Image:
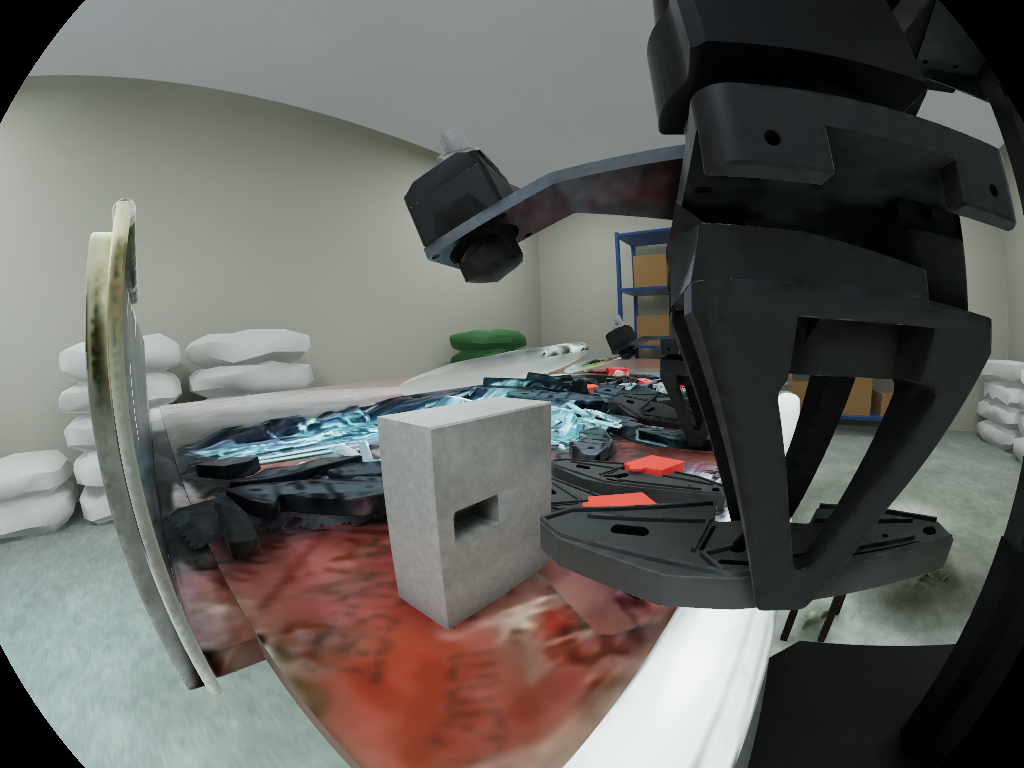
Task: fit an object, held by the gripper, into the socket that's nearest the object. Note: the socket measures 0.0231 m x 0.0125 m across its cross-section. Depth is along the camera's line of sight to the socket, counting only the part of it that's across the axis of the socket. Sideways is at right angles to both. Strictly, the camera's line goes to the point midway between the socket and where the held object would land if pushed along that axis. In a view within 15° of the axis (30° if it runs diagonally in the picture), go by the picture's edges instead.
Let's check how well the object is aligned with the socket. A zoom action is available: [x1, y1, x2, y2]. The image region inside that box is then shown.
[430, 280, 830, 680]
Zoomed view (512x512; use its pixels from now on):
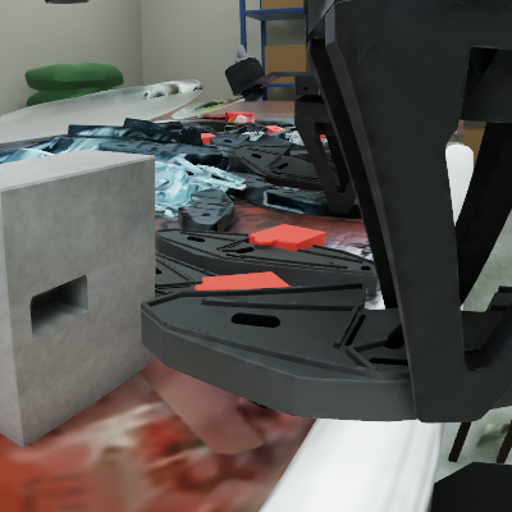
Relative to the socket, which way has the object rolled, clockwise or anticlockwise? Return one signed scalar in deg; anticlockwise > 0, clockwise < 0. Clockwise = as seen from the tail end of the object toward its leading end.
2
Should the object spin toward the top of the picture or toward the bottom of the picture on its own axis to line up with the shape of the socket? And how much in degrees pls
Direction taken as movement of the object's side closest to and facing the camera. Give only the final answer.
Up, 2 degrees
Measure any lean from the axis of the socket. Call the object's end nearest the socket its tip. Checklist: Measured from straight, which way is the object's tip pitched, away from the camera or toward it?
The tip is pitched 12° toward the camera.
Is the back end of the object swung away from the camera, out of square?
Yes
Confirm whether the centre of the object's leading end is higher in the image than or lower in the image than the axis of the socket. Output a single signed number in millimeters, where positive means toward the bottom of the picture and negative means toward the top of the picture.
-3
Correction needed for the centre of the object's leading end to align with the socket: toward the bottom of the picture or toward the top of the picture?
Down
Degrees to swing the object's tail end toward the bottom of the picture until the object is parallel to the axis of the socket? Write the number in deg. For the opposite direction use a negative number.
9
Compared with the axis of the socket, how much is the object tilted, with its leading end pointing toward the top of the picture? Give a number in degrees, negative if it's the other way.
-9
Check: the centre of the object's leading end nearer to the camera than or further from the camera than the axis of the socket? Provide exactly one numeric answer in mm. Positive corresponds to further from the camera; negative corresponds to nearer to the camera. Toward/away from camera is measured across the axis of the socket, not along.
0
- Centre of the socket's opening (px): (60, 305)
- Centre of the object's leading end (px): (141, 322)
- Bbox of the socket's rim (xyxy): [29, 273, 88, 338]
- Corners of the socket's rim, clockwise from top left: (29, 297), (87, 273), (88, 311), (32, 338)
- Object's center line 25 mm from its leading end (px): (238, 334)
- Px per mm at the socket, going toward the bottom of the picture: 3.4
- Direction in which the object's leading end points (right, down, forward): [-0.91, 0.00, 0.42]
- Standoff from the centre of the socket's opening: 27 mm
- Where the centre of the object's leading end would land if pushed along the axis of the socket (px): (65, 296)
